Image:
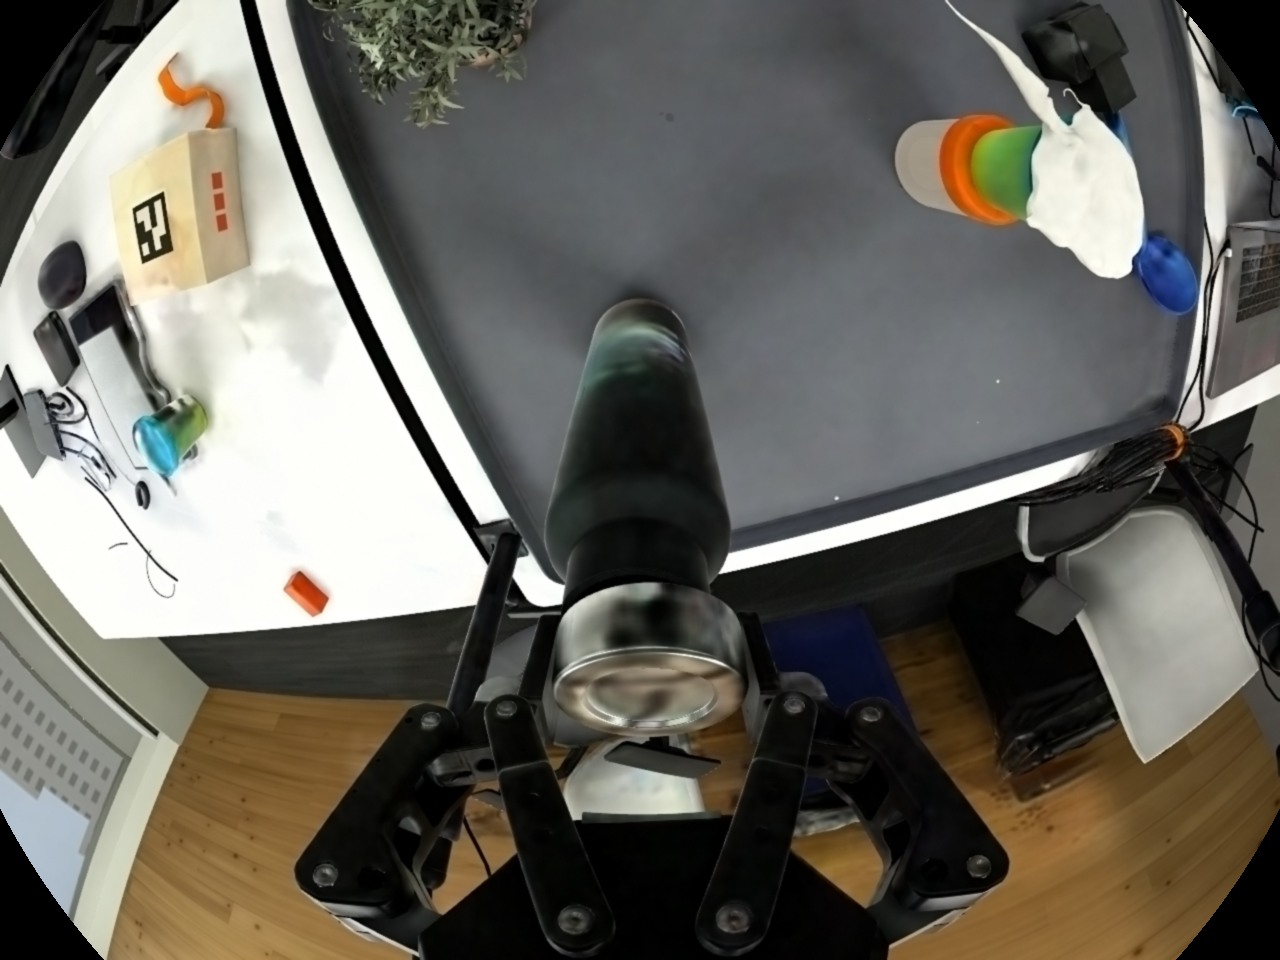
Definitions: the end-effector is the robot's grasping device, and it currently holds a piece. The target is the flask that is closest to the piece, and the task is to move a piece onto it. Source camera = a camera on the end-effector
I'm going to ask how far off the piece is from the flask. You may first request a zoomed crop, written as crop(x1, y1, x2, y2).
crop(410, 440, 760, 790)
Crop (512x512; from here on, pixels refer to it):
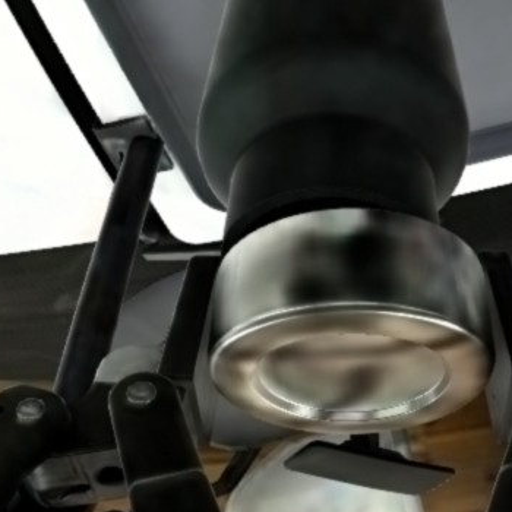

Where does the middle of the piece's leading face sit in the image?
(350, 291)

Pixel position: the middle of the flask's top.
(331, 265)

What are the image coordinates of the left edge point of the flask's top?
(220, 263)

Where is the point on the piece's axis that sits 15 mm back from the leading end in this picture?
(350, 352)

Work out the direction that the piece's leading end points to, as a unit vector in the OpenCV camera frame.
[0.00, -0.62, 0.79]

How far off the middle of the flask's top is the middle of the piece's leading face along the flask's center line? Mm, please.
7 mm

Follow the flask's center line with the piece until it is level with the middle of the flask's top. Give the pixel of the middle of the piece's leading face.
(349, 266)

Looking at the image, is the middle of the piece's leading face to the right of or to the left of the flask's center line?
right

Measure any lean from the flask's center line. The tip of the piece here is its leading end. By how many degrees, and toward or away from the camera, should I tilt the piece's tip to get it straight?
3 degrees, away from the camera.

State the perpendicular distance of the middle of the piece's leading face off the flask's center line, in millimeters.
4
